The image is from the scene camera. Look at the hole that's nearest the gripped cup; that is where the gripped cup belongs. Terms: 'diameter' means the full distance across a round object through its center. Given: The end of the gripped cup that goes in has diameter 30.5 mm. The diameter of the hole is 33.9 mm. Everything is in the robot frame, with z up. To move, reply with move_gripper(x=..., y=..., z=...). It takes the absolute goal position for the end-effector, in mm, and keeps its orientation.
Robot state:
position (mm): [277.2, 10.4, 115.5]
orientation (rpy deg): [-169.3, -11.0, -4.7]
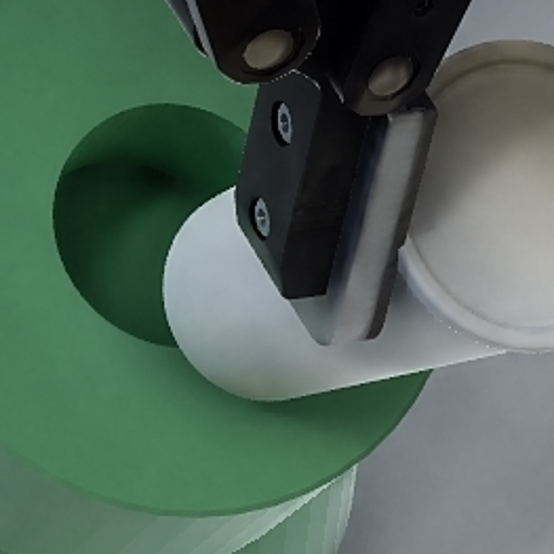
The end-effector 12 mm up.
move_gripper(x=277.2, y=10.4, z=127.5)
